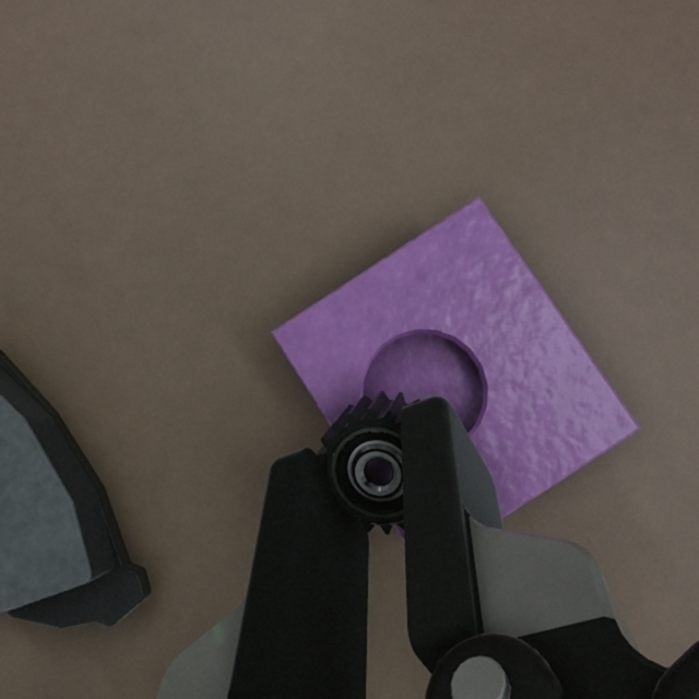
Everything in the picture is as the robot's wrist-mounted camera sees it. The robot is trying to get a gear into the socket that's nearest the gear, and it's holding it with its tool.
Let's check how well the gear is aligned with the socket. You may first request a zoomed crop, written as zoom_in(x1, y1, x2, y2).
zoom_in(170, 220, 520, 570)
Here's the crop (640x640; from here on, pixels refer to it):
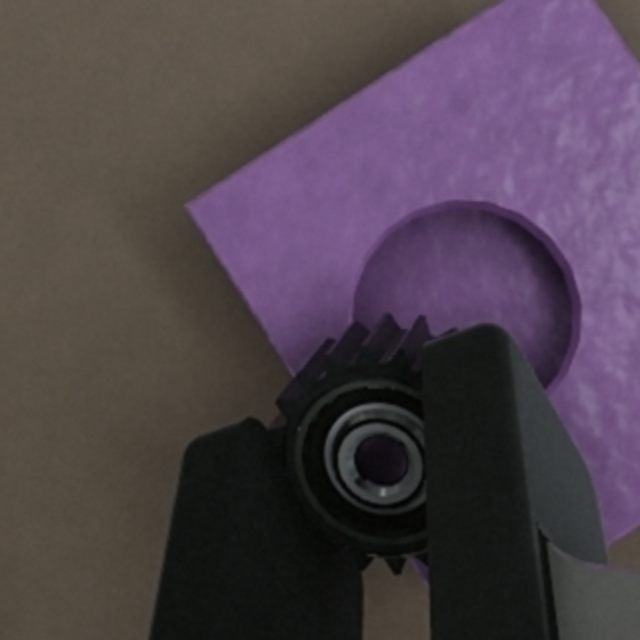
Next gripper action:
Swing the gear's rear end 10° right and 17° up in the image, pivoting on its leading end. Move the gear 5.6 mm right and 9.3 mm up in the image. Then push it straight in.
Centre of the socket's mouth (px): (464, 314)
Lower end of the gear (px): (404, 417)
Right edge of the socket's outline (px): (582, 314)
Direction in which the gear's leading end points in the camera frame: [0.24, -0.21, 0.95]
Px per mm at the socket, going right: 10.7
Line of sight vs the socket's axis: 3°
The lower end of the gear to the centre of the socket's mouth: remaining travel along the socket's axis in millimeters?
Can't tell exactly when looking along the axis: roughly 0 to 9 mm. A side view would settle it.
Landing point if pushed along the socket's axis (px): (405, 414)
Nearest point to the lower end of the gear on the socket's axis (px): (466, 313)
